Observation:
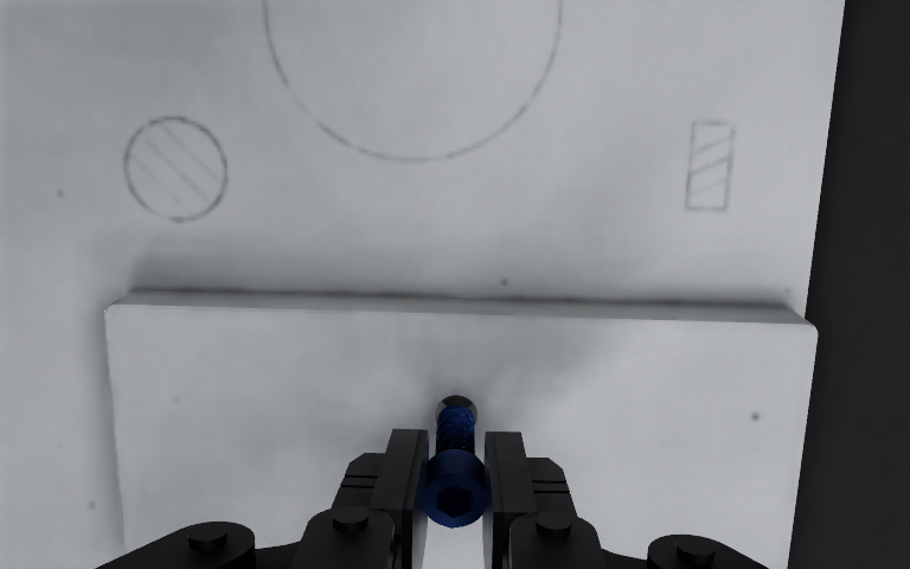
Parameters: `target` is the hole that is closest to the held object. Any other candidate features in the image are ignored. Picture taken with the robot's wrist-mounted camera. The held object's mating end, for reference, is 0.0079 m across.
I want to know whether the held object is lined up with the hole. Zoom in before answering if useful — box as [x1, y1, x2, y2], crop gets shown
[400, 360, 540, 500]
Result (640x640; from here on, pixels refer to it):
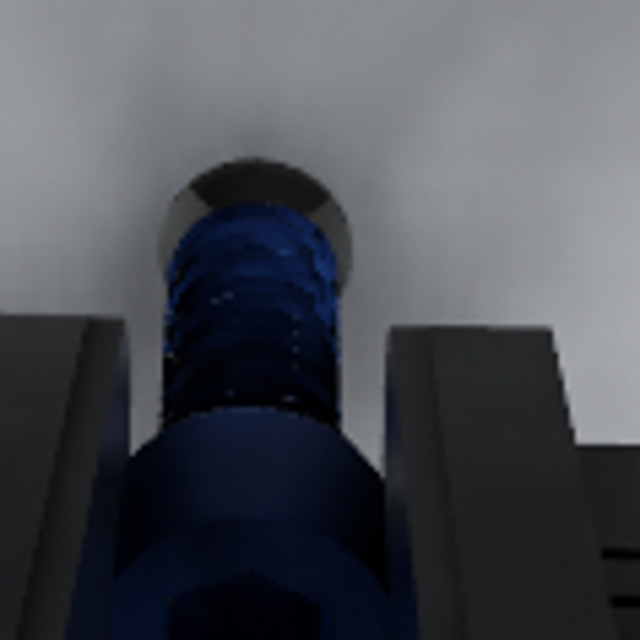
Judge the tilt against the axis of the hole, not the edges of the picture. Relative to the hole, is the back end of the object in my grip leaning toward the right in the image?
Yes
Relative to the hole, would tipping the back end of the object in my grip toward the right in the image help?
No
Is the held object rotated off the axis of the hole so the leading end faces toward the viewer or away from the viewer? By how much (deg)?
toward, 9°
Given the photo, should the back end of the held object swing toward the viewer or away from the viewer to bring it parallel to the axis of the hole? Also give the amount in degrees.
toward, 9°
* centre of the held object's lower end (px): (253, 268)
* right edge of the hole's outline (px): (350, 259)
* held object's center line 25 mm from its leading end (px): (247, 601)
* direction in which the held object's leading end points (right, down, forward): [0.01, -0.39, 0.92]
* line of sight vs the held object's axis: 32°
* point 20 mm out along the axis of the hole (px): (240, 438)
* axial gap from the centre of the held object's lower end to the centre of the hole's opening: 2 mm
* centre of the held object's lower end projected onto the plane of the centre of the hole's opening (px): (254, 252)
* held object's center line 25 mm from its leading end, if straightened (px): (233, 515)
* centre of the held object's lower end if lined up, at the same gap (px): (253, 267)
